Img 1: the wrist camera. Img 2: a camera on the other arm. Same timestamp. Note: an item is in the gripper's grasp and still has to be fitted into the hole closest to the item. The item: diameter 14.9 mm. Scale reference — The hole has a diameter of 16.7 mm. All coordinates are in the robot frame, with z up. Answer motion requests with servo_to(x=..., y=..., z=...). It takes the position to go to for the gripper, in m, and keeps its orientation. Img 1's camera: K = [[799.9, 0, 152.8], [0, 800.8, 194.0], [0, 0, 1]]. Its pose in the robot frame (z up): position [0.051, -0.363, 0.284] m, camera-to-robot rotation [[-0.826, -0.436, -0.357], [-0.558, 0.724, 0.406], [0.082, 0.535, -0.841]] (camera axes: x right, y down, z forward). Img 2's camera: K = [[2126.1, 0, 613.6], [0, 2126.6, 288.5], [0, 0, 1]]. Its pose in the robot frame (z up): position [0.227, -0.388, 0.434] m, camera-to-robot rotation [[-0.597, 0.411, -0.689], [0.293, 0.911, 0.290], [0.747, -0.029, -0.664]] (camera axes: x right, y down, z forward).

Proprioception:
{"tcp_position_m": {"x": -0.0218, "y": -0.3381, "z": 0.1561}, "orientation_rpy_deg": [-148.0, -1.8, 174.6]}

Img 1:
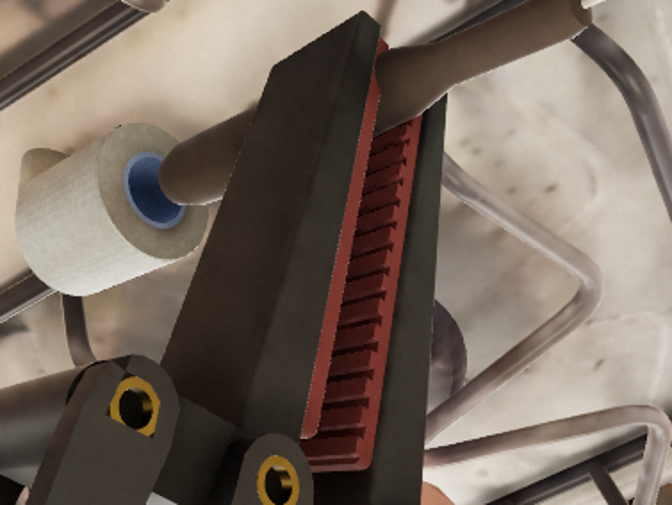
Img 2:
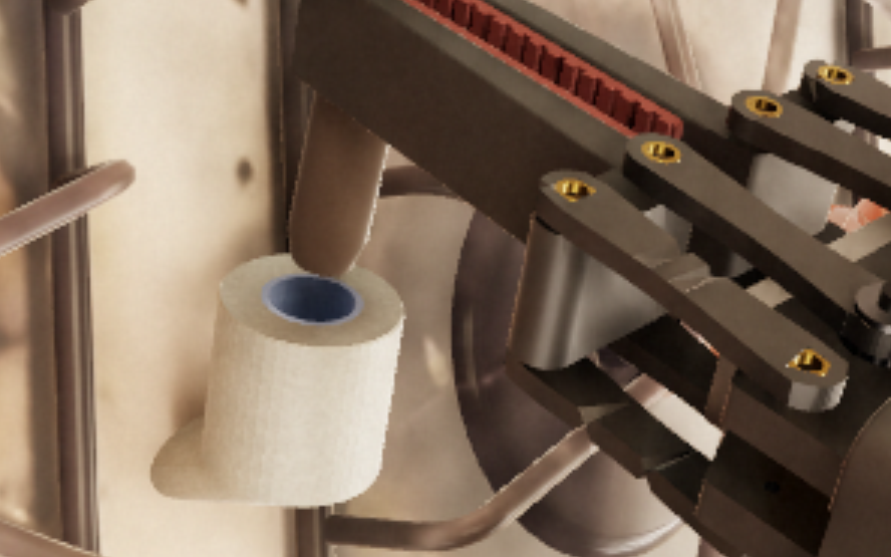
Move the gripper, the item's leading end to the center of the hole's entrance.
servo_to(x=-0.0219, y=-0.3304, z=0.1494)
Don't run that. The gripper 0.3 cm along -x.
servo_to(x=-0.0248, y=-0.3381, z=0.1561)
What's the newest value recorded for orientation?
[-148.0, -1.8, 174.6]
